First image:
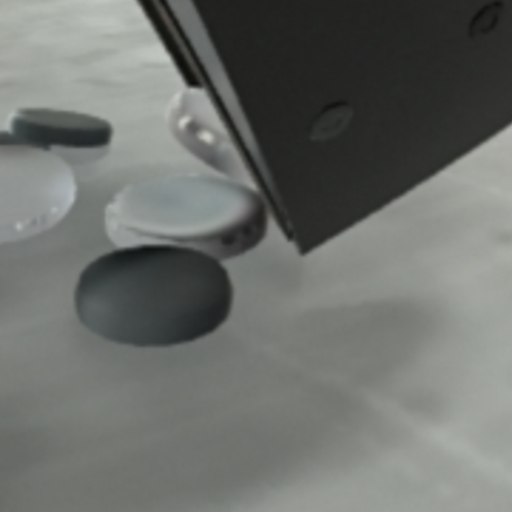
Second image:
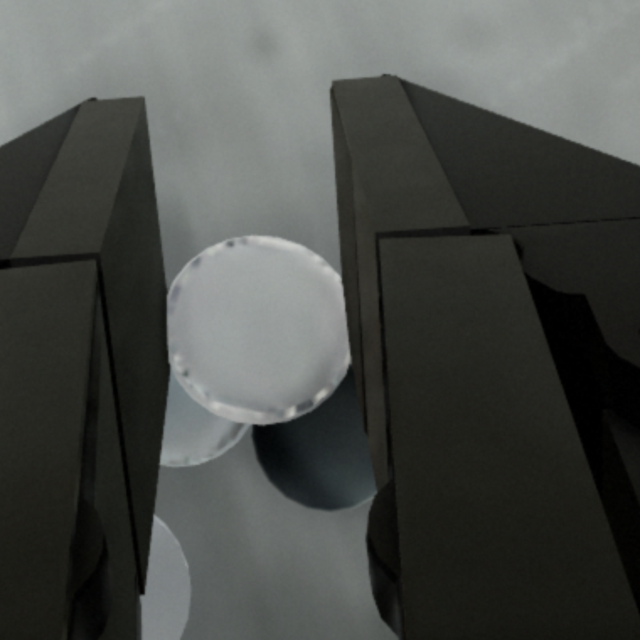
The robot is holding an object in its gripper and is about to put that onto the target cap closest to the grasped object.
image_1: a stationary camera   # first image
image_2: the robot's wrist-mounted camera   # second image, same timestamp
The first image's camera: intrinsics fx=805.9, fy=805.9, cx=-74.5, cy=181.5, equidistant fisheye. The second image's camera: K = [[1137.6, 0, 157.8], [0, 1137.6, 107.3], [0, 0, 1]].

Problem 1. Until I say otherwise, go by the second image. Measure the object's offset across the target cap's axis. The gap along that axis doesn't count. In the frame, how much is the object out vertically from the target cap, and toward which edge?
5.3 mm, toward the top edge
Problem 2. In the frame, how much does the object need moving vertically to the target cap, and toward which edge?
5.3 mm, toward the bottom edge
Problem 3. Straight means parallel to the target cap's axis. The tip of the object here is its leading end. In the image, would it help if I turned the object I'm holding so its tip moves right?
Yes
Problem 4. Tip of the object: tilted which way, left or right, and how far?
3° to the left
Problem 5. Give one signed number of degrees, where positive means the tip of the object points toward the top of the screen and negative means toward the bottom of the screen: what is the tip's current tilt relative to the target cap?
-23
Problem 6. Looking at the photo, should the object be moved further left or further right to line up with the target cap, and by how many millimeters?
Further left, 9.9 mm
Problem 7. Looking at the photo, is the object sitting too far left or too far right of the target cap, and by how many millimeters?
Too far right, 9.9 mm
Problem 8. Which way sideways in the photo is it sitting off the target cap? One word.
right
